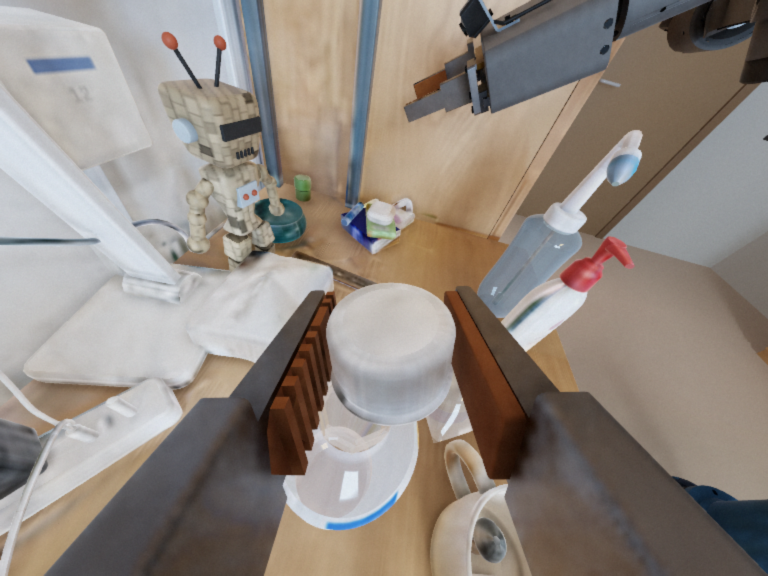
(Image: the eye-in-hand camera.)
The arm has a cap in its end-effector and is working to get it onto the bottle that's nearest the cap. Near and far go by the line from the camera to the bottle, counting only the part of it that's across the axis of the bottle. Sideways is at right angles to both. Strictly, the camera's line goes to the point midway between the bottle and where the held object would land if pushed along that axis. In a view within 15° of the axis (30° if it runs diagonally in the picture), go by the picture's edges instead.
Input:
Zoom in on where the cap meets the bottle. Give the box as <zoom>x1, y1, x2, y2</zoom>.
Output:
<zoom>250, 240, 490, 480</zoom>
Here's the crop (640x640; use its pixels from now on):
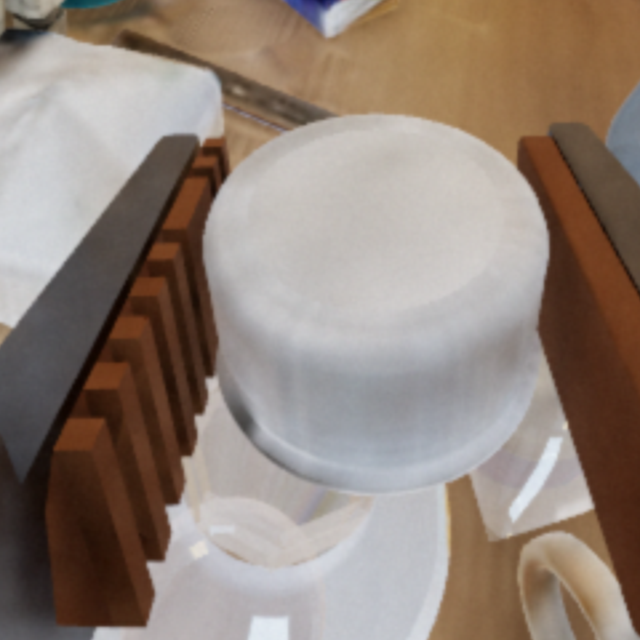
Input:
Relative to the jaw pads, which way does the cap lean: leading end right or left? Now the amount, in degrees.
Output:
Left, 1°
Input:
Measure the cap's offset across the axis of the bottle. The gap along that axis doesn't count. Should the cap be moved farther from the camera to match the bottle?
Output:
No
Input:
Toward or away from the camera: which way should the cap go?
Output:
Toward the camera
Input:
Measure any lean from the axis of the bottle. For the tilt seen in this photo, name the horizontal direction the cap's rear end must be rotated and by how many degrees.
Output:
Right, 15°
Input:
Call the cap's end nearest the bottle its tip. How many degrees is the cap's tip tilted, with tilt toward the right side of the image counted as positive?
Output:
15°
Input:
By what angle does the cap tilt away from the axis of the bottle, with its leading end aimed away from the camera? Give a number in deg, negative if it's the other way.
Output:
-5
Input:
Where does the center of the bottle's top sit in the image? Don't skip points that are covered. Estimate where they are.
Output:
(291, 420)
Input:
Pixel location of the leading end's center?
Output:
(375, 334)
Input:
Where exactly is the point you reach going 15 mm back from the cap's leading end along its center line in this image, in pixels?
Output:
(374, 223)
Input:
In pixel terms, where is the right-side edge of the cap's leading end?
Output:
(536, 378)
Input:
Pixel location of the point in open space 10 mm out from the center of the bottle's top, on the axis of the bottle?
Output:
(303, 386)
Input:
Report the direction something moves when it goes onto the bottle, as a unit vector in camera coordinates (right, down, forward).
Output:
[-0.19, 0.66, 0.72]
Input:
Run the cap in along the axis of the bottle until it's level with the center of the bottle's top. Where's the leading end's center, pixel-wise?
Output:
(343, 402)
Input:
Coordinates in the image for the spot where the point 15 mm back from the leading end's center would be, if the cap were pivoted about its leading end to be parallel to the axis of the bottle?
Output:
(415, 251)
